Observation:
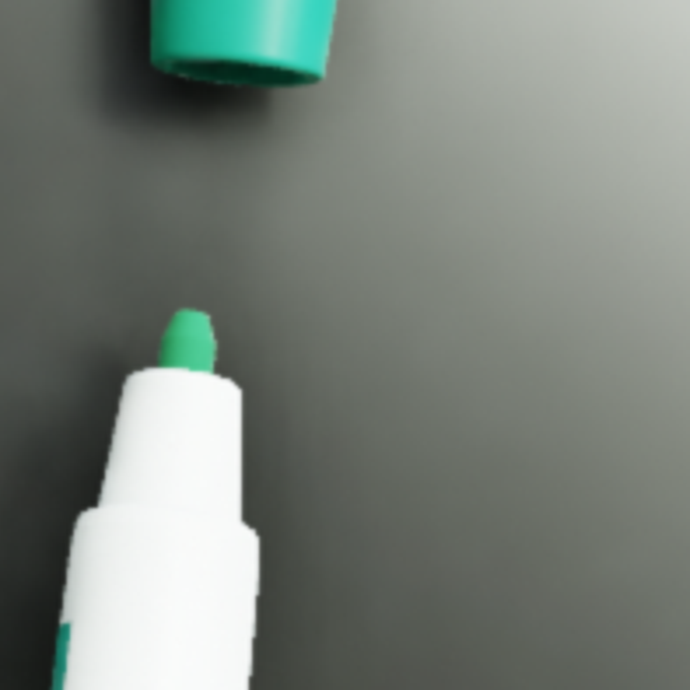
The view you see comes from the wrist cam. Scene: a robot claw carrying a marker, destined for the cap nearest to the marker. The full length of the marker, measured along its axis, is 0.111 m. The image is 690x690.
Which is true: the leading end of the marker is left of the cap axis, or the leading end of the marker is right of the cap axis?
left

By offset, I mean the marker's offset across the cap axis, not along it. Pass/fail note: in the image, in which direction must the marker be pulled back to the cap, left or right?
Right

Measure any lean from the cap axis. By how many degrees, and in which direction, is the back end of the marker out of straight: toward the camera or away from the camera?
15°, toward the camera

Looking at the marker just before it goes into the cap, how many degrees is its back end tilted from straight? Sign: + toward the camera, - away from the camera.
+15°

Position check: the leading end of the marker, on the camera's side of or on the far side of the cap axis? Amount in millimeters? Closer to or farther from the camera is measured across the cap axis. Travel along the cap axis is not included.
Hard to tell from this view: somewhere between 12.0 mm to the camera's side and 1.0 mm to the camera's side. A closer look or another angle would help.
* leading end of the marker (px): (191, 314)
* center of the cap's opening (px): (236, 72)
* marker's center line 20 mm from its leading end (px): (168, 518)
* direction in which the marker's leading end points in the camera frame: [0.12, -0.97, 0.21]
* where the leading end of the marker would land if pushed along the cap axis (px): (220, 66)
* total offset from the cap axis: 3.5 mm
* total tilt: 15°
